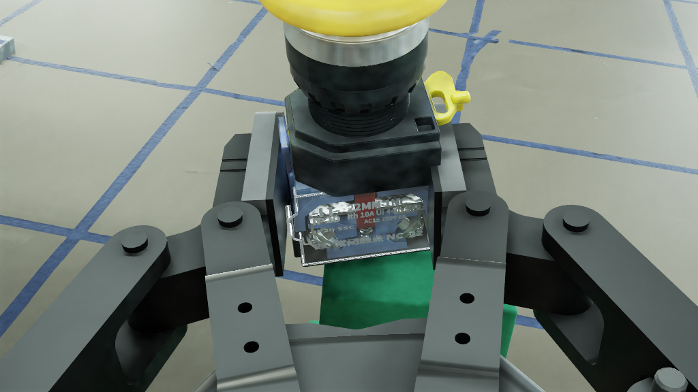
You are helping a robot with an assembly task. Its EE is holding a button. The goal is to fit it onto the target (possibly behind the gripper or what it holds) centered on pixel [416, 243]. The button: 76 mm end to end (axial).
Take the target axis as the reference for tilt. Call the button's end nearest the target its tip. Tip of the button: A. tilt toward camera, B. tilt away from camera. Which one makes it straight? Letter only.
A
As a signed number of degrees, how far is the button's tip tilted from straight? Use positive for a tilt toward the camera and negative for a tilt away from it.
-15°
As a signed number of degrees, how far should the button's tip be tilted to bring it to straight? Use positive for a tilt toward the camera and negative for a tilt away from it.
+15°
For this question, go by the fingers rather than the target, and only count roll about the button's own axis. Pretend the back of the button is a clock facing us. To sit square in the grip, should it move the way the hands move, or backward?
It should move the way the hands move, 7°.
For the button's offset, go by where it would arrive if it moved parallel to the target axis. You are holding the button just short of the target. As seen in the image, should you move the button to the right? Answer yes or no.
Yes
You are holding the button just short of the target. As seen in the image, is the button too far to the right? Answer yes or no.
No
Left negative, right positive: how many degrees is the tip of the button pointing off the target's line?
5°
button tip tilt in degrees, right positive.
5
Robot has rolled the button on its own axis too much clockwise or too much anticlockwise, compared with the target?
anticlockwise
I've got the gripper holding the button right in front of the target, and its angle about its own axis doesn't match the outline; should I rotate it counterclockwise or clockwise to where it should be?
Rotate it 10° clockwise.
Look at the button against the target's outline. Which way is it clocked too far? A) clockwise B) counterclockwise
B
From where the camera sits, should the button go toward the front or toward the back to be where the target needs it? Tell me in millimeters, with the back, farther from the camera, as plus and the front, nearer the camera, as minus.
+6 mm
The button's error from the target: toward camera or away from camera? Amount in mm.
Toward camera, 6 mm.
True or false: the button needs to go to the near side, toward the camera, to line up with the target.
False
